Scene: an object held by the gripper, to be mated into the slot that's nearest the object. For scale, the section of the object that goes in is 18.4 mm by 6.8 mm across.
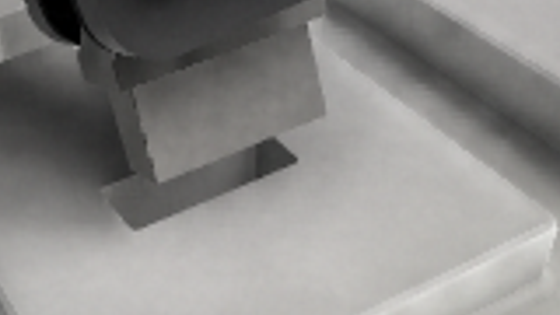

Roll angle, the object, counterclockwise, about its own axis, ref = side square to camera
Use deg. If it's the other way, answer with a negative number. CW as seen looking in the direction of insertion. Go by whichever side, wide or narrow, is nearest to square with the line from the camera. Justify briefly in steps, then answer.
Across its leading end, its midline runs from (143, 177) to (308, 110)
Square to the camera, that would run from (136, 167) to (322, 117)
So it's rolled about 24° counterclockwise
Answer: 24

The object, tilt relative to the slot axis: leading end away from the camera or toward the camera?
Toward

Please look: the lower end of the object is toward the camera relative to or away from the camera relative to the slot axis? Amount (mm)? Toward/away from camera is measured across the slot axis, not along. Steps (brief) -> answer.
Leading end at (228, 143), slot at (199, 174)
Gap along the axis ≈ 5.9 mm
Pushed straight in, it lands at (229, 189)
Its miss has a component of 16.6 px toward the camera
Scale that way ≈ 6.34 px/mm
Offset = 16.6 / 6.34 = 2.6 mm
Answer: Toward, 2.6 mm

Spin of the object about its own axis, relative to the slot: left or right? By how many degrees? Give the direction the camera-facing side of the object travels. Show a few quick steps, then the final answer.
Across its leading end, its midline runs from (143, 177) to (308, 110)
Matched to the slot, that would run from (144, 177) to (307, 110)
So it's rolled about 1° left
Answer: Left, 1 degree

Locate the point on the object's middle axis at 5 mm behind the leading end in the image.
(215, 93)

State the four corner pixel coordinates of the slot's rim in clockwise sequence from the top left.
(99, 188), (259, 123), (299, 160), (133, 230)

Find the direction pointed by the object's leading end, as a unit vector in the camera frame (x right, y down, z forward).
[0.28, 0.89, 0.36]

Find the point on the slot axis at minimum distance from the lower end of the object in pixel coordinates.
(197, 127)

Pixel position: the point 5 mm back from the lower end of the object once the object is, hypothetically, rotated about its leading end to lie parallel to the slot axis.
(227, 100)

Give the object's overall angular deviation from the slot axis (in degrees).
24 degrees
